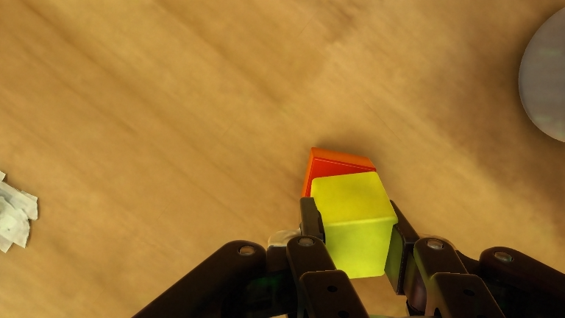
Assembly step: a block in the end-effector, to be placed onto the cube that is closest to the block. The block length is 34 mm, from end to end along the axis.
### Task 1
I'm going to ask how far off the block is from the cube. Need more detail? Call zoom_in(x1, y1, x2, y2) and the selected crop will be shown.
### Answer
zoom_in(250, 90, 420, 260)
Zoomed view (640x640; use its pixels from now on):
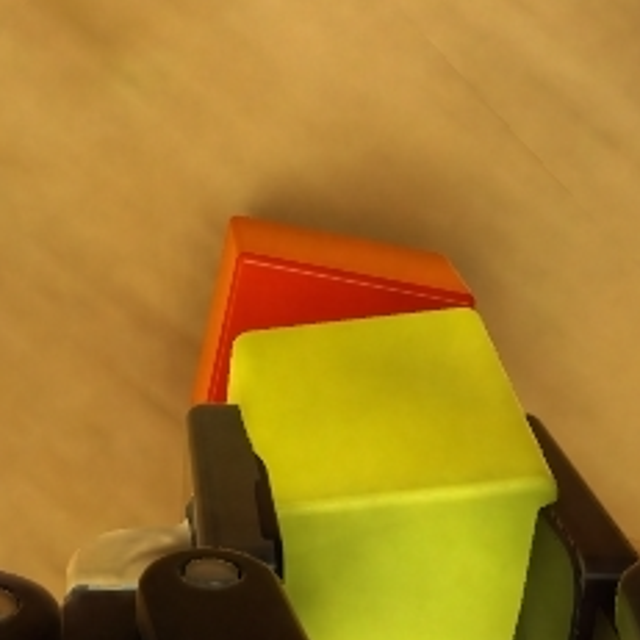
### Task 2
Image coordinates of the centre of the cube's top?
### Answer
(332,390)
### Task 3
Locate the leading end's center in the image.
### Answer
(342,417)
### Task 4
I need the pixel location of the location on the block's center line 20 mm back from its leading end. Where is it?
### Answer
(368,521)
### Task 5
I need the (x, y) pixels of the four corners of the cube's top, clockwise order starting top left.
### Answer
(235,252), (479,296), (426,522), (190,479)
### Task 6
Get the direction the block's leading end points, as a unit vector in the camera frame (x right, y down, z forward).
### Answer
[-0.01, -0.47, 0.88]
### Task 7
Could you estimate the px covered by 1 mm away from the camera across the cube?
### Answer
7.1
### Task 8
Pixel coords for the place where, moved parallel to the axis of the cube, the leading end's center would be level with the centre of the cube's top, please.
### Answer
(324,366)
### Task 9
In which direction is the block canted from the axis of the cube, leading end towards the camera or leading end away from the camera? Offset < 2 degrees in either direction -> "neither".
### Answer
towards
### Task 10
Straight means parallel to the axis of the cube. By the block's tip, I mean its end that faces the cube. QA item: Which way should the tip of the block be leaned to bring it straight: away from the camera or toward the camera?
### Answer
The tip should be leaned 15.9° away from the camera.
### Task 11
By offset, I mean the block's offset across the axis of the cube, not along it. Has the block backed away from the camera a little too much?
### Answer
No
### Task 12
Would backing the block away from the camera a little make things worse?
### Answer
No
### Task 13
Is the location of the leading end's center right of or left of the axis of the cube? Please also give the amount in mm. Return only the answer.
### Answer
0.0 mm
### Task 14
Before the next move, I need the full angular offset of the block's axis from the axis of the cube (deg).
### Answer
16.1
